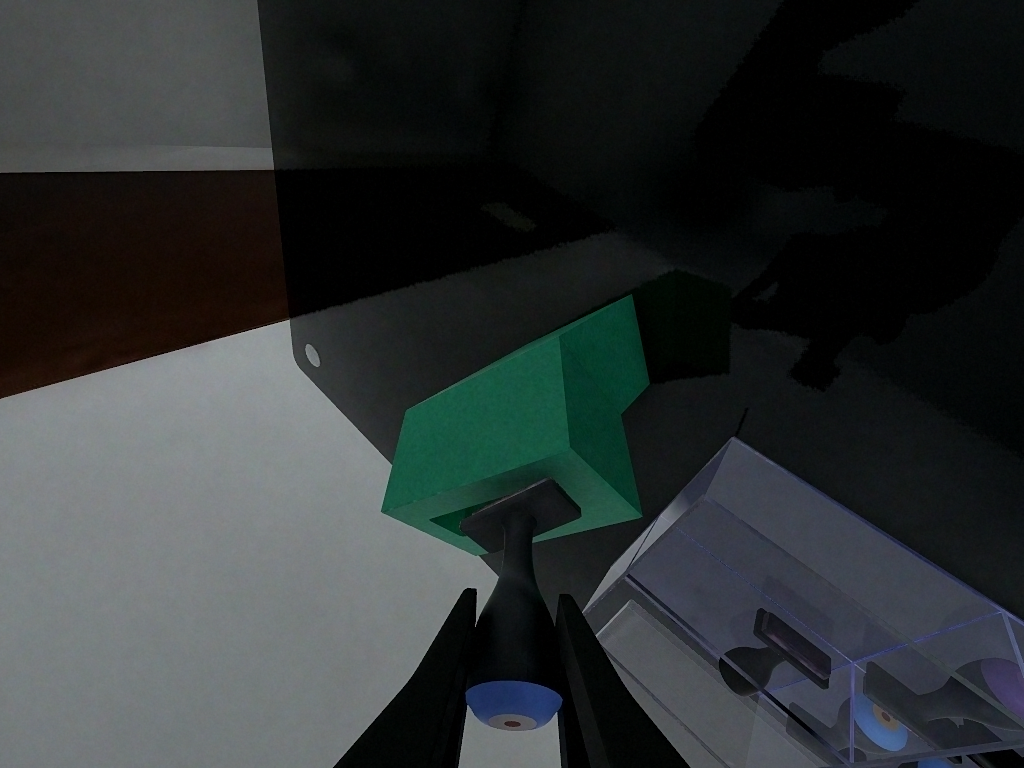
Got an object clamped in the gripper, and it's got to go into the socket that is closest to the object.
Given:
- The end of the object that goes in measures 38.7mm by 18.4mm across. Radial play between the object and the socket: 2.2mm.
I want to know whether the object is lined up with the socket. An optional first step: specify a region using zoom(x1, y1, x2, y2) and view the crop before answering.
zoom(310, 248, 830, 768)
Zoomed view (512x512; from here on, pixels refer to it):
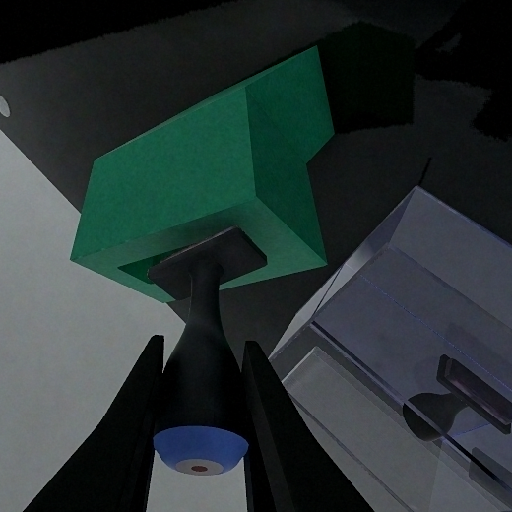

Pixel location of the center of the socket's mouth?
(172, 265)

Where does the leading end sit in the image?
(206, 250)

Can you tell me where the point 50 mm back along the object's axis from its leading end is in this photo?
(201, 414)

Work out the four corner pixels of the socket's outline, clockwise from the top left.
(115, 267), (199, 242), (230, 263), (150, 284)

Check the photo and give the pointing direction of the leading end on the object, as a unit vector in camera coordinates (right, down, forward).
[0.04, -0.56, 0.83]

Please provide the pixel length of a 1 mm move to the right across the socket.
2.4

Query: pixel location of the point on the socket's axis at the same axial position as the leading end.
(171, 279)

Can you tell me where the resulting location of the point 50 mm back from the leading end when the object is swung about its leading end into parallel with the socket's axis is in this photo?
(206, 427)

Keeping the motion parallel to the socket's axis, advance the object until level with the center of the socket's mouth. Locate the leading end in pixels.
(206, 236)

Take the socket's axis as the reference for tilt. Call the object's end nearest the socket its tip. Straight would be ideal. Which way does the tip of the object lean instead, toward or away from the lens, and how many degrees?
Away from the lens, 14°

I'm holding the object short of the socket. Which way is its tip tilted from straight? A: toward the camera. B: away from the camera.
B

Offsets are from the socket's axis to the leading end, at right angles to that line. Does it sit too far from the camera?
No.

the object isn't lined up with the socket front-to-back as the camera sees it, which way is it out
forward, toward the camera

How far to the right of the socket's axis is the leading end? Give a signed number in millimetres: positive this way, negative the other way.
+13

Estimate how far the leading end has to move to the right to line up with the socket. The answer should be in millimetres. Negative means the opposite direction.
-13

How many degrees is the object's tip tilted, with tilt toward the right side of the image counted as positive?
2°

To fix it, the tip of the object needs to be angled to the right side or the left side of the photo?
It needs to be angled to the left side.
